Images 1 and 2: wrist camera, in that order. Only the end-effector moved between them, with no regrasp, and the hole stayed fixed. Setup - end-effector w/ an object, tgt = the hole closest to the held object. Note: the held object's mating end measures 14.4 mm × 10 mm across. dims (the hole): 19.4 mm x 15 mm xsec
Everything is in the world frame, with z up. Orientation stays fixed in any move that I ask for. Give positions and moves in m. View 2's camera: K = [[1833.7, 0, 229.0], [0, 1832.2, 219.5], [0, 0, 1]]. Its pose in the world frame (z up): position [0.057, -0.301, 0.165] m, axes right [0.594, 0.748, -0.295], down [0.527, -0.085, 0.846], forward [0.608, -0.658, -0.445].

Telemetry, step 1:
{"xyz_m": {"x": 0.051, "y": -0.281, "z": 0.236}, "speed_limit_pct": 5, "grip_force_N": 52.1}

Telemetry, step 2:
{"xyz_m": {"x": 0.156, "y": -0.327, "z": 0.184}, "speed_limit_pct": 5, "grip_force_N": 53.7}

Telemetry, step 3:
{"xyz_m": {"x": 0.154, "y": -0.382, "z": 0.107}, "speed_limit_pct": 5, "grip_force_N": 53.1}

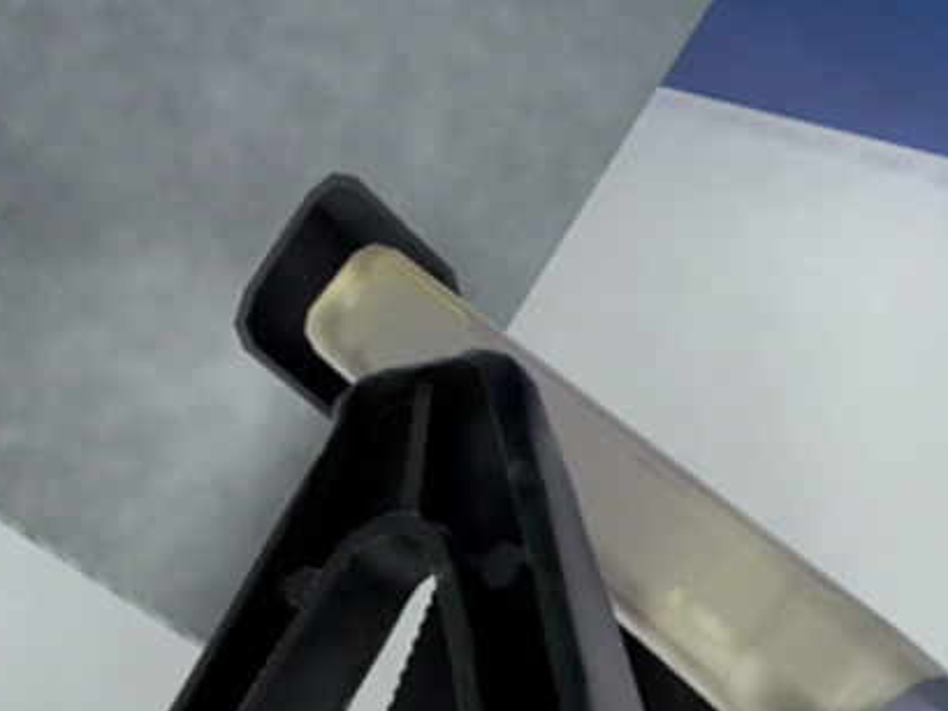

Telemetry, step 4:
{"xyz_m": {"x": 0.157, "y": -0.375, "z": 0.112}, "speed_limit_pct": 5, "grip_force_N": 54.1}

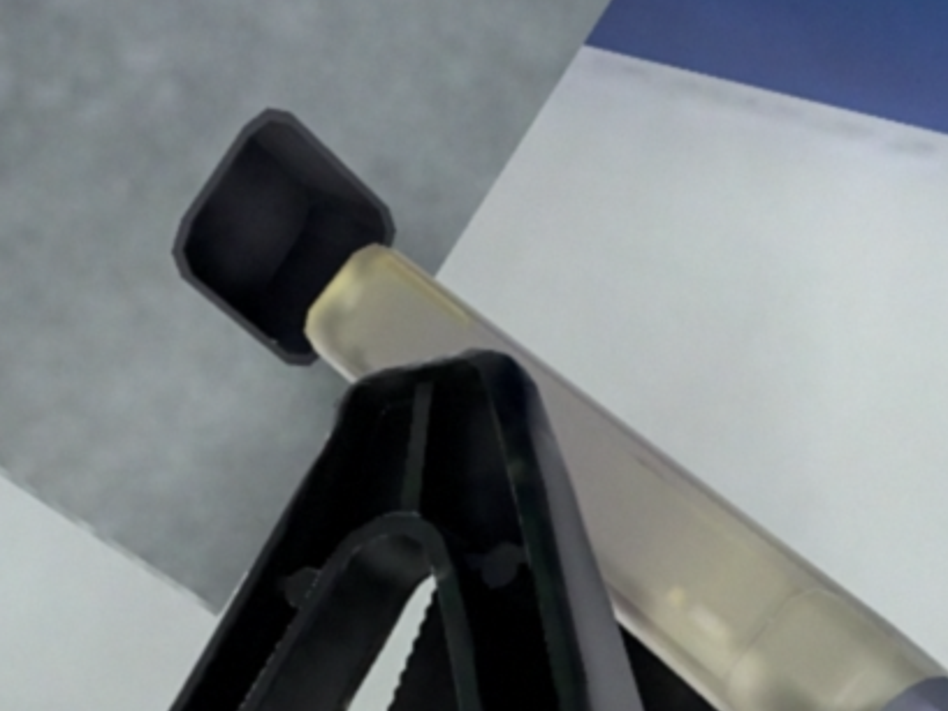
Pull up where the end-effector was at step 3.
{"x": 0.154, "y": -0.382, "z": 0.107}
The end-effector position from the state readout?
{"x": 0.157, "y": -0.375, "z": 0.112}
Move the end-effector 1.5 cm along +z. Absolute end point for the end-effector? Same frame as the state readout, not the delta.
{"x": 0.157, "y": -0.375, "z": 0.127}
